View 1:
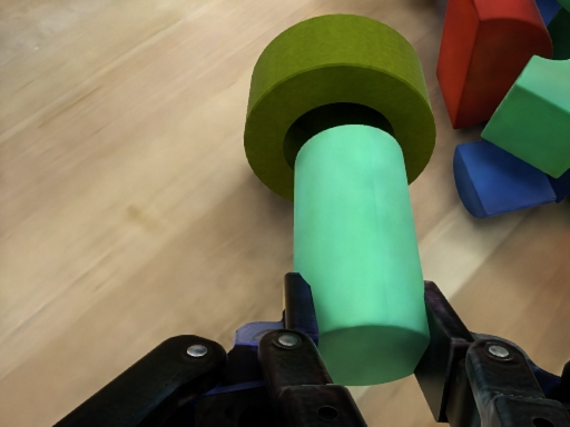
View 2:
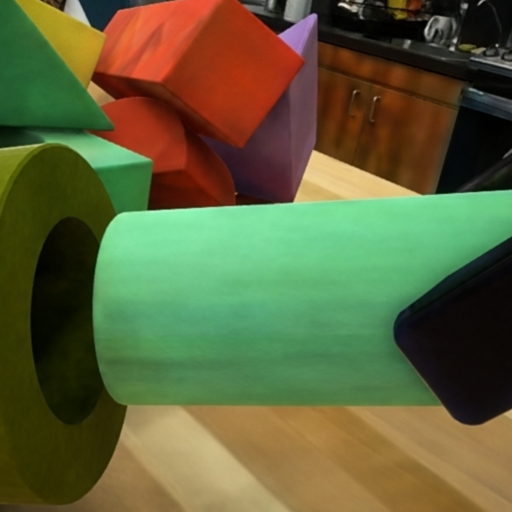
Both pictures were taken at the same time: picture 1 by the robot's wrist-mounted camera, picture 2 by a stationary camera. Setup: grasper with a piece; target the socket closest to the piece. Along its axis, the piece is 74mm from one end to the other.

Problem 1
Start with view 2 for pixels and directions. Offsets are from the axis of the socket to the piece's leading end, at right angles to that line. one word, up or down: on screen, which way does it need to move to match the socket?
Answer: down
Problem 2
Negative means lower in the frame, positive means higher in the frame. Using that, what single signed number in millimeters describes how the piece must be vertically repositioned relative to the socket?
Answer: -1.7 mm
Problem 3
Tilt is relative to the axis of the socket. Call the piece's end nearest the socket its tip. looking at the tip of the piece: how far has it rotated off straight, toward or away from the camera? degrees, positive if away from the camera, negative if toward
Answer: -2°
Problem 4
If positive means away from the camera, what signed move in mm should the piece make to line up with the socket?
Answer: -2.5 mm
